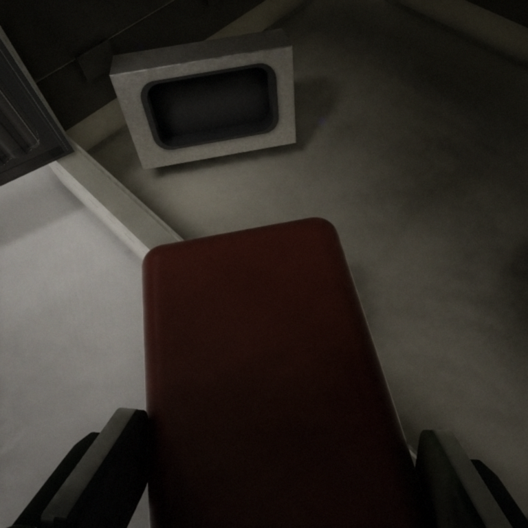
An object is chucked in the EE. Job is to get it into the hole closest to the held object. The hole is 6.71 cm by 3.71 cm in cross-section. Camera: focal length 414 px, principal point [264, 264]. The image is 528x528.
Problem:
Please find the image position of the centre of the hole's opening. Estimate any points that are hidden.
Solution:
[213, 109]

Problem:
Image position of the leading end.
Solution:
[240, 249]

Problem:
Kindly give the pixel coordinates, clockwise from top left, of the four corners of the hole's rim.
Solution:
[142, 86], [269, 65], [274, 129], [162, 148]

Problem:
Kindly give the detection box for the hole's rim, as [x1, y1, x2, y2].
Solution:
[142, 65, 274, 148]

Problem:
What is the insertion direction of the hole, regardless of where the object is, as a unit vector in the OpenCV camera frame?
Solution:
[-0.17, -0.71, 0.68]

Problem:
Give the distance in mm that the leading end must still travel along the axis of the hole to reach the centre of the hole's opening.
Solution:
117.9 mm

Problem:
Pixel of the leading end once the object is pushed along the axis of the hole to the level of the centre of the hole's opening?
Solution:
[211, 101]

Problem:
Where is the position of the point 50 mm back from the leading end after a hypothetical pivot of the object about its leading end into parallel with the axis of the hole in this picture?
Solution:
[265, 376]

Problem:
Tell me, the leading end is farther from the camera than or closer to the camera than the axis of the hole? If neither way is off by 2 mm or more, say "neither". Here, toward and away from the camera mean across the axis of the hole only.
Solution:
Closer

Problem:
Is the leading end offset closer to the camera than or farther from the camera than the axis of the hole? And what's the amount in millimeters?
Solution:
Closer, 4.5 mm

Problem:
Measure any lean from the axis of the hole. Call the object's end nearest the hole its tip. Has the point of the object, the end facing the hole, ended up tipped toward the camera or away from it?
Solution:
Toward the camera

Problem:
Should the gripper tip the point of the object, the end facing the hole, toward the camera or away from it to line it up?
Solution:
Away from it

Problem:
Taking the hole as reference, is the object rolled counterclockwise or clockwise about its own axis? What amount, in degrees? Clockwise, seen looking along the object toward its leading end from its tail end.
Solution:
Counterclockwise, 0.9°
